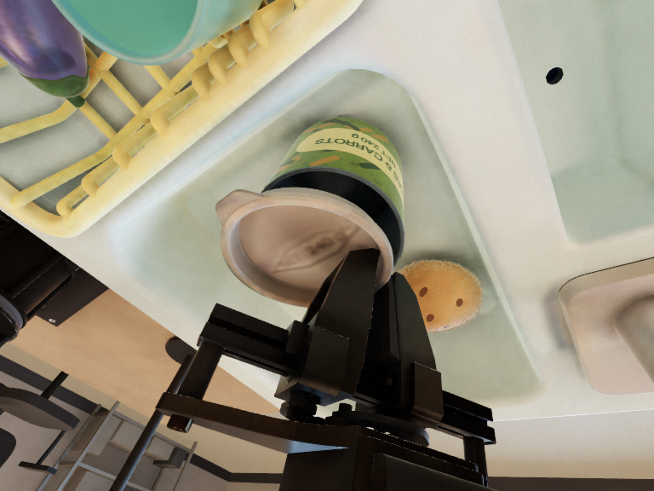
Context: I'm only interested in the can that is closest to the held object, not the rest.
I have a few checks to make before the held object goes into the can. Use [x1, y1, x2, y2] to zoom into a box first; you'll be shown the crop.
[170, 80, 470, 380]
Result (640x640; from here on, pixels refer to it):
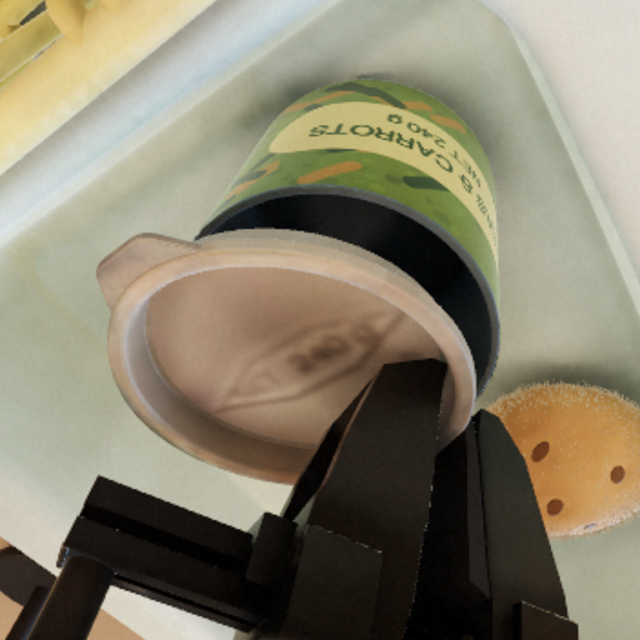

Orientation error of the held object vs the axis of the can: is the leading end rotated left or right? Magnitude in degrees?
left, 6°

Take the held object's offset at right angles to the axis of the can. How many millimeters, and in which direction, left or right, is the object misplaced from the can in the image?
5.4 mm, left

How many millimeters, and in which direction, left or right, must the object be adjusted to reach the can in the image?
5.4 mm, right

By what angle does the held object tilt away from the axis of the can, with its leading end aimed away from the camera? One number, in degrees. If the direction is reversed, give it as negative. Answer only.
-8

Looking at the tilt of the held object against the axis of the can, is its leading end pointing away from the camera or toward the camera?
toward

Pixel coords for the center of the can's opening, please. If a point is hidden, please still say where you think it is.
(331, 338)

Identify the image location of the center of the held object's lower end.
(296, 353)

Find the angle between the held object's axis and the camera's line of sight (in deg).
50°

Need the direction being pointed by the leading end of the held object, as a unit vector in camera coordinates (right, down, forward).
[0.10, -0.75, 0.66]

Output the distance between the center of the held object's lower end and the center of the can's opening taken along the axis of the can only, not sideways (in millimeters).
6.7 mm

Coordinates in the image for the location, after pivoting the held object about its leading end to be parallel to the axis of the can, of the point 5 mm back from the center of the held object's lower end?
(290, 371)

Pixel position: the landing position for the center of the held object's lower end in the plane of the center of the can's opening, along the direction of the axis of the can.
(304, 331)
